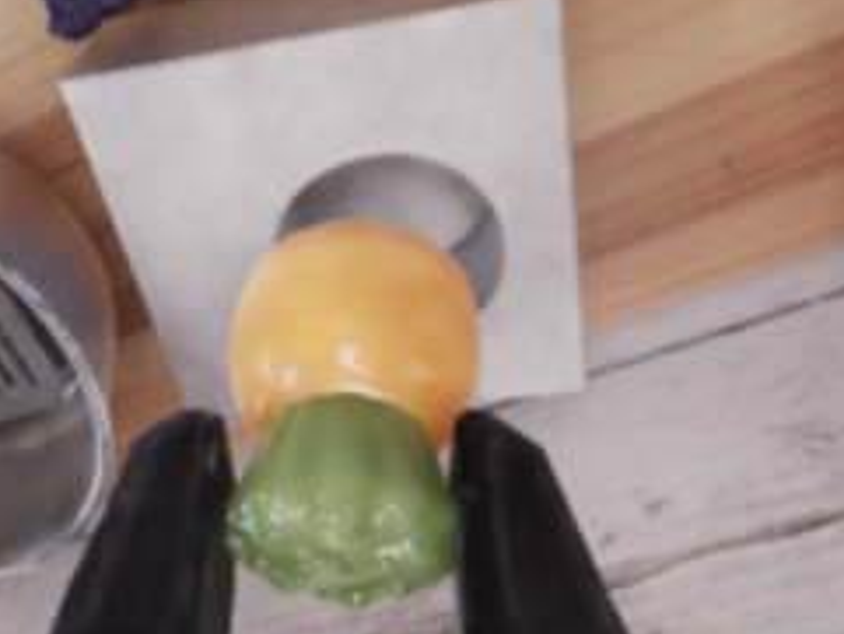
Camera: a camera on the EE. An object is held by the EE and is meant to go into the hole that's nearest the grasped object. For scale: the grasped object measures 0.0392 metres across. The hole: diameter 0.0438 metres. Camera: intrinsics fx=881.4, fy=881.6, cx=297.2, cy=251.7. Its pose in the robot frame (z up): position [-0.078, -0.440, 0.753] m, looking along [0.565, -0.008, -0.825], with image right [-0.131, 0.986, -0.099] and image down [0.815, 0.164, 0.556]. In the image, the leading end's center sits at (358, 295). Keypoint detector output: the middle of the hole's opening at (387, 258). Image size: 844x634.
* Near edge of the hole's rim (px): (393, 153)
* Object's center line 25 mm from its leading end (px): (351, 420)
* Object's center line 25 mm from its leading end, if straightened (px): (351, 400)
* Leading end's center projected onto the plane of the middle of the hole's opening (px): (363, 230)
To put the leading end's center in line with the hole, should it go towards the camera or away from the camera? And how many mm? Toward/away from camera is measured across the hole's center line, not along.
6.1 mm away
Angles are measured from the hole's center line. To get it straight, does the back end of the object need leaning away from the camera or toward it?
Toward the camera
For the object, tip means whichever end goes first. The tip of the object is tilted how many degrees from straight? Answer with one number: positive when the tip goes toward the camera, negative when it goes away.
+10°
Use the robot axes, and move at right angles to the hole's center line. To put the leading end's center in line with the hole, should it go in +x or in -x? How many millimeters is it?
5.4 mm +x
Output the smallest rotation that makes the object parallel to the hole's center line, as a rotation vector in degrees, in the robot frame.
[2, -10, 0]
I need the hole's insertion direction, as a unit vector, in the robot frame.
[0.00, 0.00, -1.00]
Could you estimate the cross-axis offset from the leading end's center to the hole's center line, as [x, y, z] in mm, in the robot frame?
[5.4, 5.6, 0.0]
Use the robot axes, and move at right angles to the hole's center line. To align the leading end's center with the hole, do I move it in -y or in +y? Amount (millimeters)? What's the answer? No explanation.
5.6 mm +y
